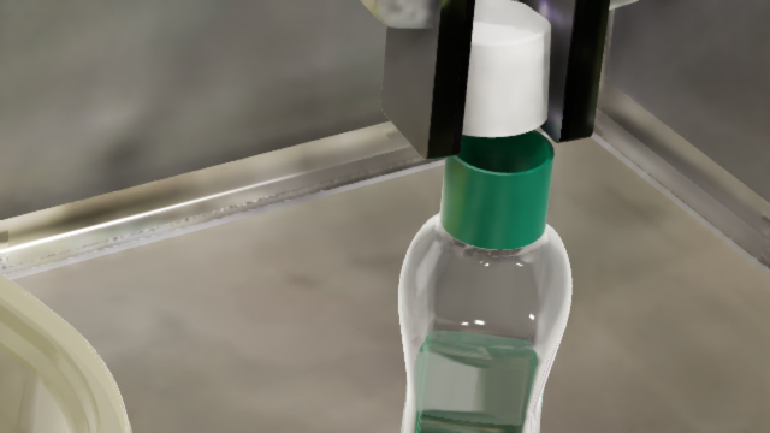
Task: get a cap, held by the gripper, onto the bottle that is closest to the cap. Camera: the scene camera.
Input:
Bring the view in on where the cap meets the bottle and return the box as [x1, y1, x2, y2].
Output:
[420, 10, 640, 230]
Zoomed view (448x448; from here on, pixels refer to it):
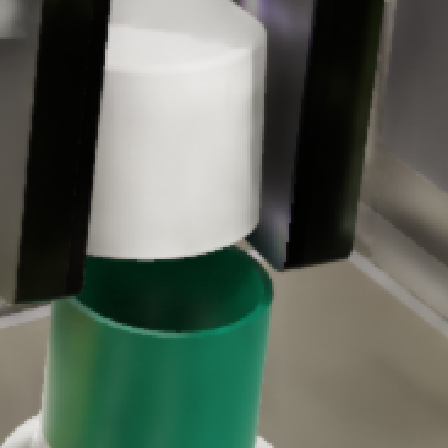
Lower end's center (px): (135, 210)
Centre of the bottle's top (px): (164, 280)
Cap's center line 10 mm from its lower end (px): (138, 109)
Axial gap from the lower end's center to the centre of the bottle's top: 7 mm
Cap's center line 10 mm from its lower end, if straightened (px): (145, 114)
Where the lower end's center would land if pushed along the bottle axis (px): (128, 276)
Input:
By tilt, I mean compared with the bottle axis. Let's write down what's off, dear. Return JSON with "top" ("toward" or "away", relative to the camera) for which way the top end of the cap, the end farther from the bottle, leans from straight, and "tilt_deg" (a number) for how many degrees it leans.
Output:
{"top": "away", "tilt_deg": 6}
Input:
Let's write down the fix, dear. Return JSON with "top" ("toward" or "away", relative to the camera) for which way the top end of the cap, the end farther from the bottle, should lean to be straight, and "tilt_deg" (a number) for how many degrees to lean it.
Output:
{"top": "toward", "tilt_deg": 6}
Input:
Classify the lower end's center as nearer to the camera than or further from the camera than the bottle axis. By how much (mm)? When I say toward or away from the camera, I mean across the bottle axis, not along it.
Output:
0 mm
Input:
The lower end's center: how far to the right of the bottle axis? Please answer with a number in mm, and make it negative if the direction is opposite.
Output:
-3
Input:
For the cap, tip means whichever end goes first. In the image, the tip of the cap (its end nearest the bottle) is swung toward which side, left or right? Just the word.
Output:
right
